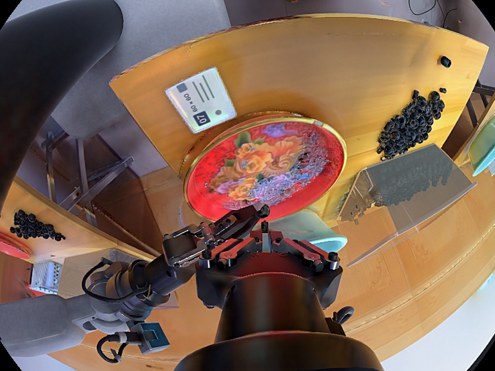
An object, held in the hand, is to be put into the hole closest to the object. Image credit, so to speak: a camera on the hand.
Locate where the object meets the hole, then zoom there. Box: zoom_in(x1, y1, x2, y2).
zoom_in(220, 170, 320, 270)
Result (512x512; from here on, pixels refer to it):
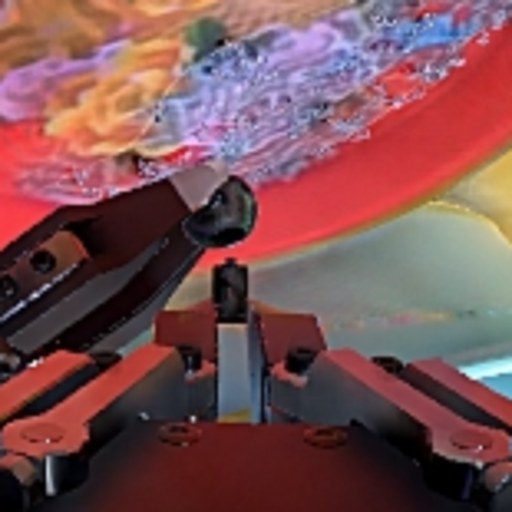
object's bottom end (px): [231, 257]
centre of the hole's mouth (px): [226, 237]
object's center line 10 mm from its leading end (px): [230, 301]
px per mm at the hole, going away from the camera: 1.8
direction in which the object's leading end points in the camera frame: [0.04, -0.95, 0.31]
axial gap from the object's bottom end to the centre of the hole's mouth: 4.2 mm
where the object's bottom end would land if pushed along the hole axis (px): [226, 241]
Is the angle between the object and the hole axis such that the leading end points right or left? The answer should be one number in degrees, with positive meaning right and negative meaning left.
17
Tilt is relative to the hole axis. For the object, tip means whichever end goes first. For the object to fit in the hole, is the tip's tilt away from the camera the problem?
No
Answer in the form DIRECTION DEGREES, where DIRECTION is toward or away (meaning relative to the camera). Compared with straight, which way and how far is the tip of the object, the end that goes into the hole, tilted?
toward 14
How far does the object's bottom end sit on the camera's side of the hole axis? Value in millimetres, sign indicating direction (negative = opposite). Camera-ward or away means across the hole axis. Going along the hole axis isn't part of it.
-2.2
